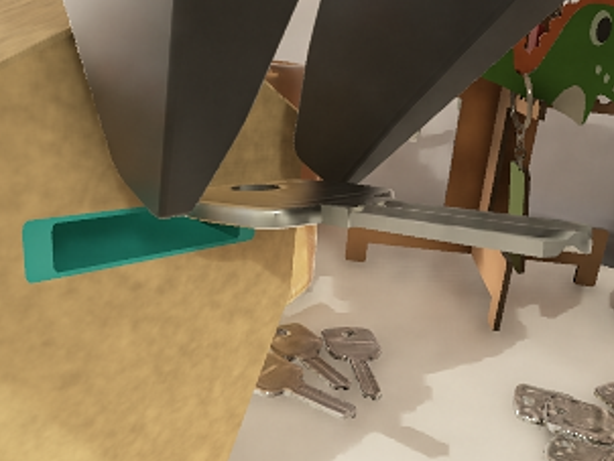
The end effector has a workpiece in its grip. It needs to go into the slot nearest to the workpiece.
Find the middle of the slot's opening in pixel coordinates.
[158, 232]

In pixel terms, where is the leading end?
[229, 191]

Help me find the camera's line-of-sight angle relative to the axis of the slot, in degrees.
36 deg

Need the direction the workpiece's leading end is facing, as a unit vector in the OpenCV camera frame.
[-0.76, -0.16, 0.64]

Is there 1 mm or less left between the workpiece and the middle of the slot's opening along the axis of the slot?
no

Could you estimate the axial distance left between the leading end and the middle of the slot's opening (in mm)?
7.0 mm

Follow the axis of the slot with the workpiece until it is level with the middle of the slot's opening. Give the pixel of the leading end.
[198, 179]

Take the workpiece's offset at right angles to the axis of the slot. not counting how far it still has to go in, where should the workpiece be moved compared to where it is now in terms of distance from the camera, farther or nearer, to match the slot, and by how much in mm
nearer, 2.3 mm

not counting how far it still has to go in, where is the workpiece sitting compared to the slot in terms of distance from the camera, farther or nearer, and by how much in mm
farther, 2.3 mm

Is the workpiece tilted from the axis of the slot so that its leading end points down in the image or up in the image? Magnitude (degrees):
down, 7 deg

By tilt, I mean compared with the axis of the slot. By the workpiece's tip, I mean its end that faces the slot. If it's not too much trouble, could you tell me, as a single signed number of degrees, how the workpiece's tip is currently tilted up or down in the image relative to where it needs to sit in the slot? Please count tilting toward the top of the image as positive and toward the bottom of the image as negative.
-7°

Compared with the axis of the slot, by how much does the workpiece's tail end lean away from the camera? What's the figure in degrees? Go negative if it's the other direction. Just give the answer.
-5
